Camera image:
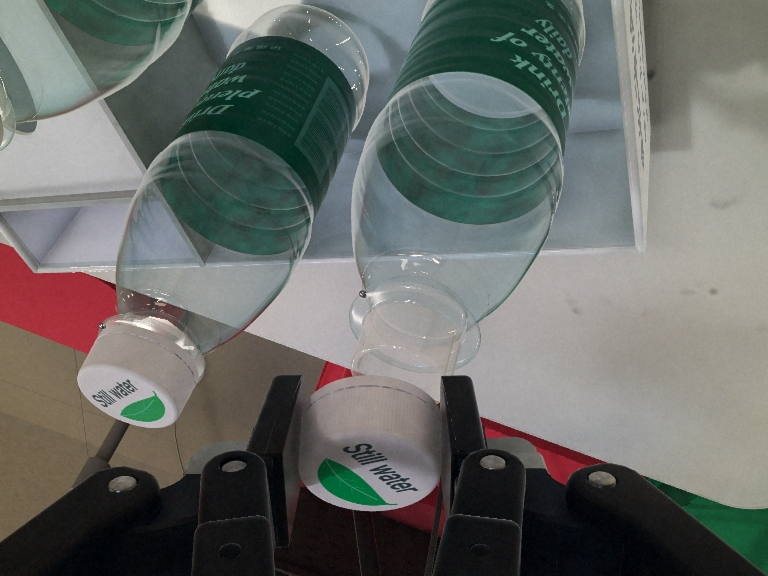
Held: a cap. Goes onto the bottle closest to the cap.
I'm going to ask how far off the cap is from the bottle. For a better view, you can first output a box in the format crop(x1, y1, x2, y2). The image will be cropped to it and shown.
crop(230, 280, 470, 520)
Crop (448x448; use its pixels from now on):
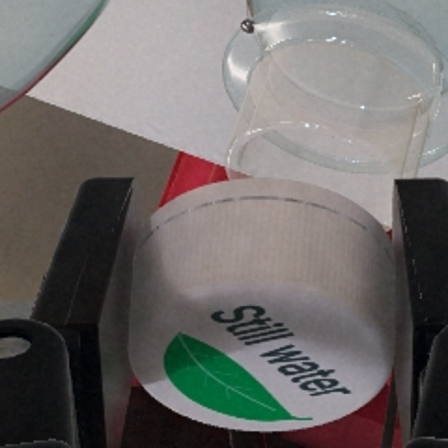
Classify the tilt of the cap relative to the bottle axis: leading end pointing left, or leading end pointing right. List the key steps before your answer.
Leading end at (264, 260)
10 mm back along its center line: (262, 327)
If it were straight, that would be at (243, 328)
The difference has a component of 17.9 px right
At about 8.25 px/mm, that's 17.9 / 8.25 = 2.2 mm
Its tail end leans asin(2.2 / 10) = 13° that way, so its leading end points left
=> left
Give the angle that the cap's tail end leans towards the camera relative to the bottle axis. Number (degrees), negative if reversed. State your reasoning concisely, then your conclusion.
If it were straight, the cap would be seen about 59° from end-on
It's seen about 53° from end-on
Its tail end leans 59 - 53 = 6° closer to the camera, so its leading end points farther from the camera
=> 6
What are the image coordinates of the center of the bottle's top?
(315, 185)
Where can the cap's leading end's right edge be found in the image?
(391, 276)
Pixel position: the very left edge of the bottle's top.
(223, 156)
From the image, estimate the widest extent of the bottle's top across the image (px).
194 px
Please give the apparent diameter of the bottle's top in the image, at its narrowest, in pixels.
110 px
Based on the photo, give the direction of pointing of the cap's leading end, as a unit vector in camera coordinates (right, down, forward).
[0.02, -0.69, 0.72]
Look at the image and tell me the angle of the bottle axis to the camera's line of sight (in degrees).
56°
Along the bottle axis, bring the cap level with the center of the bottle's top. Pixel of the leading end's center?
(290, 178)
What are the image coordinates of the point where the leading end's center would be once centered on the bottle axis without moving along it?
(291, 267)
